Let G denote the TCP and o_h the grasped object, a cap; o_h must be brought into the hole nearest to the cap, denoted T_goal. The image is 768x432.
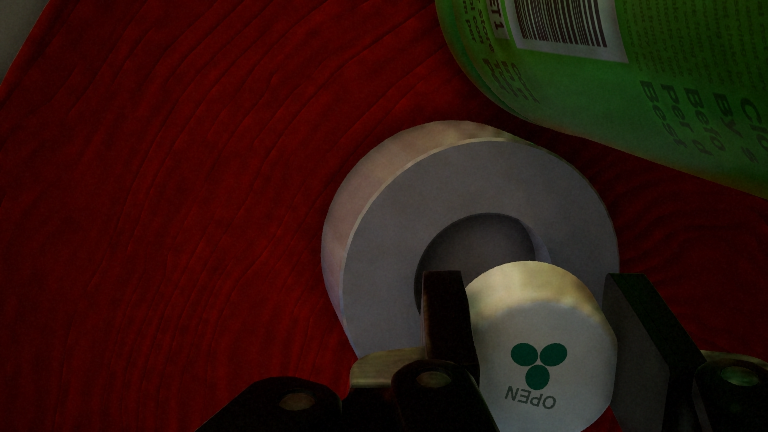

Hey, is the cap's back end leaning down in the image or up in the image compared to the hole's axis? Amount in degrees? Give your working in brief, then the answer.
Leading end at [523, 331]
10 mm back along its center line: [531, 354]
If it were straight, that would be at [541, 350]
The difference has a component of 3.7 px down in the image
At about 5.17 px/mm, that's 3.7 / 5.17 = 0.7 mm
Its back end leans asin(0.7 / 10) = 4° that way, so its leading end points up in the image
Final answer: down, 4°
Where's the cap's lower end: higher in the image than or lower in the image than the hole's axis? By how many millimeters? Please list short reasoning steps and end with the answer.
Leading end at [523, 331], hole at [484, 283]
Gap along the axis ≈ 22.7 mm
Pushed straight in, it lands at [487, 295]
Its miss has a component of 13.0 px down in the image
Scale that way ≈ 4.44 px/mm
Offset = 13.0 / 4.44 = 2.9 mm
Final answer: lower, 2.9 mm
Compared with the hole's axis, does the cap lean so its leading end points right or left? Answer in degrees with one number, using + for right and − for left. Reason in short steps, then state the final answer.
Leading end at [523, 331]
10 mm back along its center line: [531, 354]
If it were straight, that would be at [541, 350]
The difference has a component of 9.8 px left
At about 5.22 px/mm, that's 9.8 / 5.22 = 1.9 mm
Its back end leans asin(1.9 / 10) = 11° that way, so its leading end points right
Final answer: 11
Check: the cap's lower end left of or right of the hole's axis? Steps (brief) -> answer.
Leading end at [523, 331], hole at [484, 283]
Gap along the axis ≈ 22.7 mm
Pushed straight in, it lands at [487, 295]
Its miss has a component of 3.3 px right
Scale that way ≈ 4.46 px/mm
Offset = 3.3 / 4.46 = 0.7 mm
Final answer: right
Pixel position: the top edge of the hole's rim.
[486, 212]
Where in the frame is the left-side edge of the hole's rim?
[413, 287]
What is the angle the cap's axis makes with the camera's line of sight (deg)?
26°
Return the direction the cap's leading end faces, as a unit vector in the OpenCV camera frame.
[-0.01, -0.30, 0.95]
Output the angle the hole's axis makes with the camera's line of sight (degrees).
25°
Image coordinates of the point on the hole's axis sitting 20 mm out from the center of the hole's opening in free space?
[515, 313]
